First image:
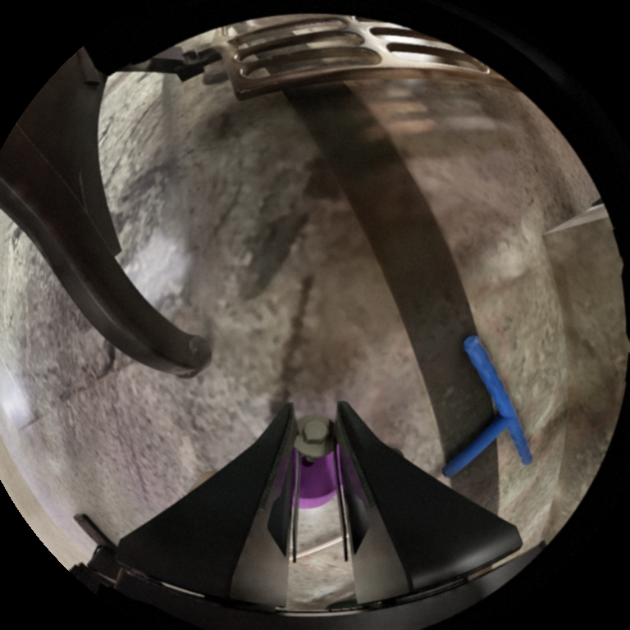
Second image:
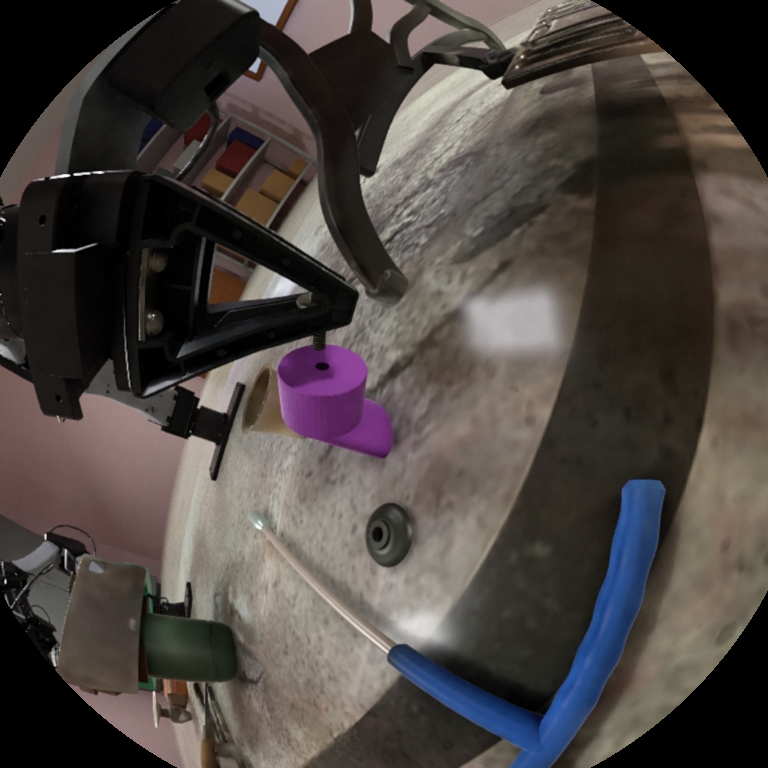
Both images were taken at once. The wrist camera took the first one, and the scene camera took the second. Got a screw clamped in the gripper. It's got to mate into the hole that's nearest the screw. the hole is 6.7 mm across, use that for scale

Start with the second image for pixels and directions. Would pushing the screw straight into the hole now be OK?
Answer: No. Shift the screw 1.7 mm right and 1.7 mm away from the camera. Then slide it straight in.
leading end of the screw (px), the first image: [311, 456]
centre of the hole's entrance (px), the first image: [307, 461]
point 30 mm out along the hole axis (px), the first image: [310, 434]
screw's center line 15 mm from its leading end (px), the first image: [313, 443]
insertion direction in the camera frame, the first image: [-0.07, 0.83, 0.56]
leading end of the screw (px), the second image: [318, 348]
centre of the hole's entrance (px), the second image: [322, 366]
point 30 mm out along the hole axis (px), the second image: [324, 305]
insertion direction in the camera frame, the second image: [-0.13, 0.80, 0.59]
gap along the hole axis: 10.3 mm
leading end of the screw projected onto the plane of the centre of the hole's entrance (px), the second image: [318, 368]
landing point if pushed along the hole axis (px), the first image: [310, 464]
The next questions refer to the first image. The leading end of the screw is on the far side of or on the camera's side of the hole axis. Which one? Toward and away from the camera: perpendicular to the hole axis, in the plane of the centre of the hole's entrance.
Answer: camera's side
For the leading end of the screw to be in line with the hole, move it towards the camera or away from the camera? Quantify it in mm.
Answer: 1.8 mm away
